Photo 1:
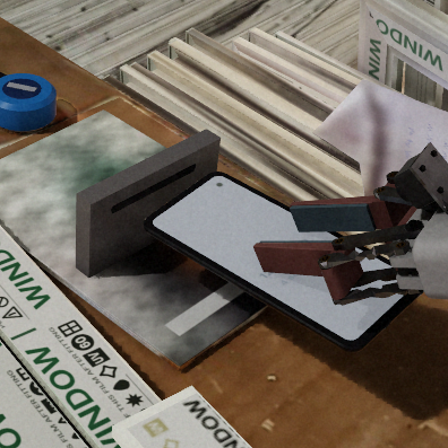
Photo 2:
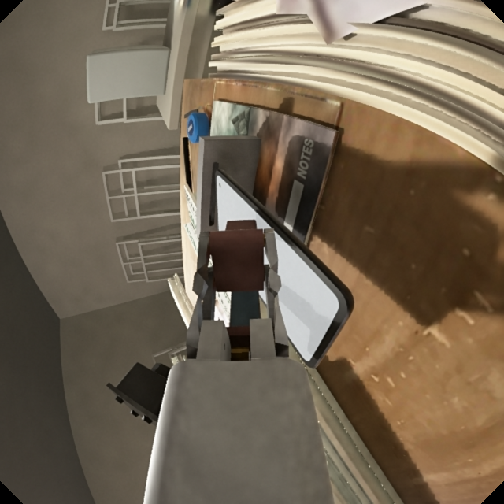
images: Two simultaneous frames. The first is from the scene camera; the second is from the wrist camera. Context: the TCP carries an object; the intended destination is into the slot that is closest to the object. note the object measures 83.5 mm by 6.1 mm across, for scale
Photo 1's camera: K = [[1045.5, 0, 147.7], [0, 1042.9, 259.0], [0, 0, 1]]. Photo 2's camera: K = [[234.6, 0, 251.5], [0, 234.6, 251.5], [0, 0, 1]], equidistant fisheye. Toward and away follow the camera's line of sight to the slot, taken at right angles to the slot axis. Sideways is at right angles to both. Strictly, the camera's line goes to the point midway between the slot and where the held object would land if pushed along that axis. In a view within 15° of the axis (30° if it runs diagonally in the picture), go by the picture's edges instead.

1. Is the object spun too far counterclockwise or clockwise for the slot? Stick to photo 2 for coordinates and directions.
Counterclockwise

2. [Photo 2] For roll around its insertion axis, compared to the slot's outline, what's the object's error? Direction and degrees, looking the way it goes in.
Counterclockwise 5°

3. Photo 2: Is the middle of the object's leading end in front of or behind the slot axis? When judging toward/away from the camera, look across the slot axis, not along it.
In front

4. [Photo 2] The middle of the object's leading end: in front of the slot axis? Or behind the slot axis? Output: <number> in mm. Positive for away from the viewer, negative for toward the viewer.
-3.9

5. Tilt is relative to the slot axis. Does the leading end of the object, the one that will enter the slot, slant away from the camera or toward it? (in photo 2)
away

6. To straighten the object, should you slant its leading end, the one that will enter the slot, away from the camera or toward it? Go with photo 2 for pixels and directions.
toward
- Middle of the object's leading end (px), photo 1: (177, 197)
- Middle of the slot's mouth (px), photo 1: (154, 188)
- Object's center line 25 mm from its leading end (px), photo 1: (203, 212)
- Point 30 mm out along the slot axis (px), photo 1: (183, 207)
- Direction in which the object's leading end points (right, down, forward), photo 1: [-0.72, -0.45, 0.53]
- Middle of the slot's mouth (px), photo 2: (213, 196)
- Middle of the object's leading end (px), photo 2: (218, 202)
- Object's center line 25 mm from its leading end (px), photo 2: (226, 213)
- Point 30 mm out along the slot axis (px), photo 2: (223, 208)
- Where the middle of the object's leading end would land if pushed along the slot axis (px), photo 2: (211, 194)
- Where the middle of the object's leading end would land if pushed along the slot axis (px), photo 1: (157, 183)

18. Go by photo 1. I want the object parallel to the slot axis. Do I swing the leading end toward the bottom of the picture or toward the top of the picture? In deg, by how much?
Up, 4 degrees
